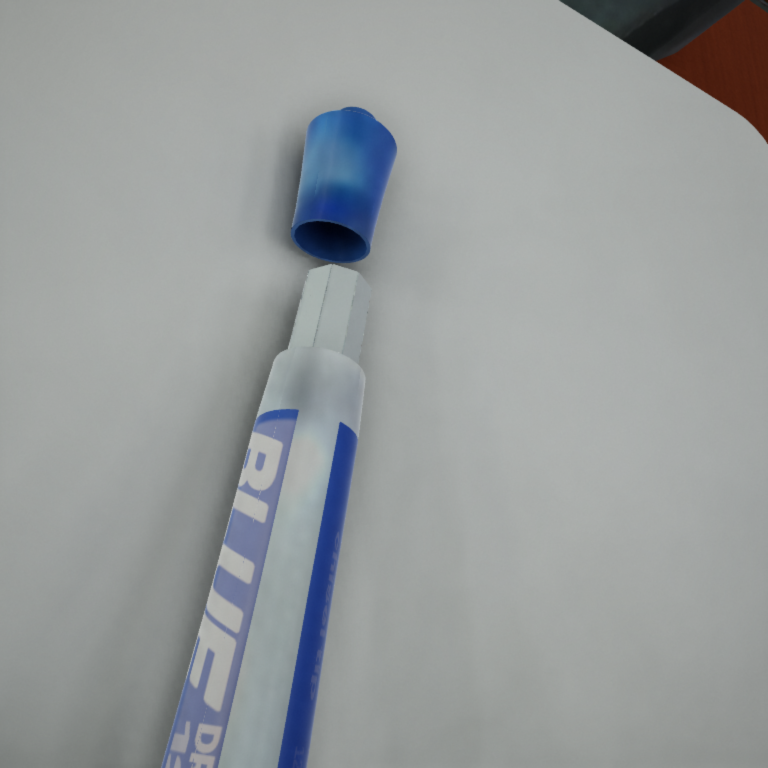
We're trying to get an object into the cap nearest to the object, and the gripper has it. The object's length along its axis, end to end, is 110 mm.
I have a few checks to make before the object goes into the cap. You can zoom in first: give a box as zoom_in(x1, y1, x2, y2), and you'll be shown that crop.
zoom_in(210, 160, 560, 510)
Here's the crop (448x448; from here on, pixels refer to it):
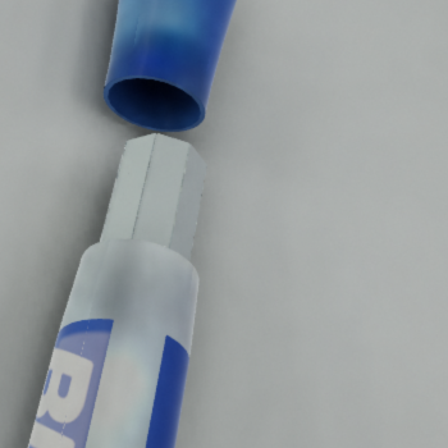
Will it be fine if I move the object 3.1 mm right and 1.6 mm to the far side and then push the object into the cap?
Not yet. That move goes the wrong way. Swing the object's rear end 13 deg to the far side, pivoting on its leading end. Move the object 3.1 mm left and 1.6 mm to the far side. Then slide it straight in.
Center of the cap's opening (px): (154, 105)
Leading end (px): (163, 163)
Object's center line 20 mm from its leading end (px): (138, 279)
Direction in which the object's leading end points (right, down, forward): [0.13, -0.85, 0.50]
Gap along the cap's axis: 9.8 mm
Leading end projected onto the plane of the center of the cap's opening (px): (175, 105)
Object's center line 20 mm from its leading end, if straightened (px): (136, 291)
